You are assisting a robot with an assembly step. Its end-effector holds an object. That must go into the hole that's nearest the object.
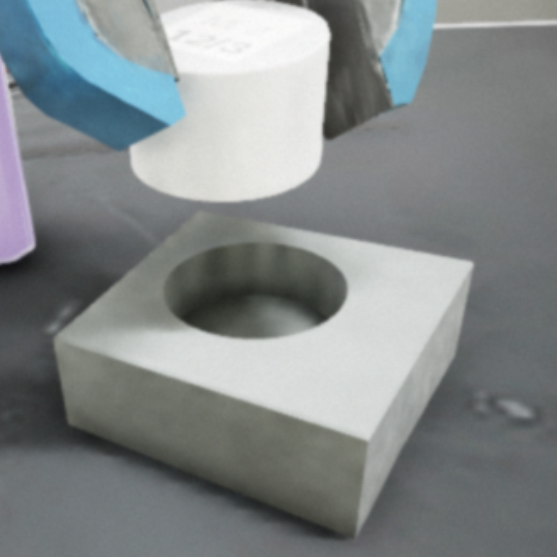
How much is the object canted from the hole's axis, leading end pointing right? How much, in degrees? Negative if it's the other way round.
-1

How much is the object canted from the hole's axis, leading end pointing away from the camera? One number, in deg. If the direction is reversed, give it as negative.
4

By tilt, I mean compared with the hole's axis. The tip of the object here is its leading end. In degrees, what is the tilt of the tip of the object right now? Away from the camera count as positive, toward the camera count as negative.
+4°

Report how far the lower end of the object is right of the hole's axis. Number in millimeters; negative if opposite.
-7

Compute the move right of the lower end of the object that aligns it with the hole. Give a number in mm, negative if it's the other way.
7

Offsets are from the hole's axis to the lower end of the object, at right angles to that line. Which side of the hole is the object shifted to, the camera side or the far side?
The far side, 3 mm.

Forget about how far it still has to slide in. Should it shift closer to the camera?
Yes

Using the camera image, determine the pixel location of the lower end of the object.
[224, 156]

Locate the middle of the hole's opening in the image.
[253, 286]

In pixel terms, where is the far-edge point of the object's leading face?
[225, 116]

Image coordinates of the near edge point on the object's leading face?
[222, 204]

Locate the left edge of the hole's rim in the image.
[162, 288]

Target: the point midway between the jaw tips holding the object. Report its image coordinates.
[257, 139]

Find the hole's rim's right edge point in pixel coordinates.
[348, 284]

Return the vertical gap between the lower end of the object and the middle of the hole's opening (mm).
32

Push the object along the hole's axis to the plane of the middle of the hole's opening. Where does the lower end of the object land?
[225, 281]
